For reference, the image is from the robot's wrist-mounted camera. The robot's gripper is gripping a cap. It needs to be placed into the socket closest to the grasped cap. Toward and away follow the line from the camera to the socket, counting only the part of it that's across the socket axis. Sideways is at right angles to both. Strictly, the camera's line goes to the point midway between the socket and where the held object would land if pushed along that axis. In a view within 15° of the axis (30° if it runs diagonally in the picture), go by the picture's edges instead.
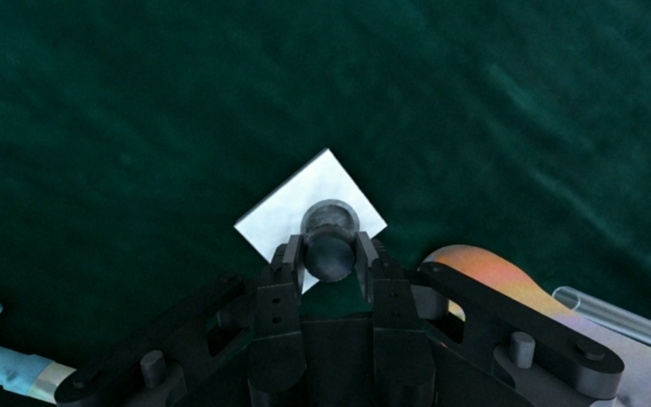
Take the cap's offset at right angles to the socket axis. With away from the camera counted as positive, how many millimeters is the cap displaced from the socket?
5.7 mm
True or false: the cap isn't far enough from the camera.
False
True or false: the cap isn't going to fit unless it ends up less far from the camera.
True
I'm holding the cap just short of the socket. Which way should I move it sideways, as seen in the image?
Right.
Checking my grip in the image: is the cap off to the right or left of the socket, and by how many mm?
Left, 5.3 mm
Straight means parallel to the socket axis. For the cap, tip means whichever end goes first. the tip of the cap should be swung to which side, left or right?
left
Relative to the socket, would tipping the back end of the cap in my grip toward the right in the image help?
Yes
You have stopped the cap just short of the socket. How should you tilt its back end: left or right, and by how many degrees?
Right, 8°
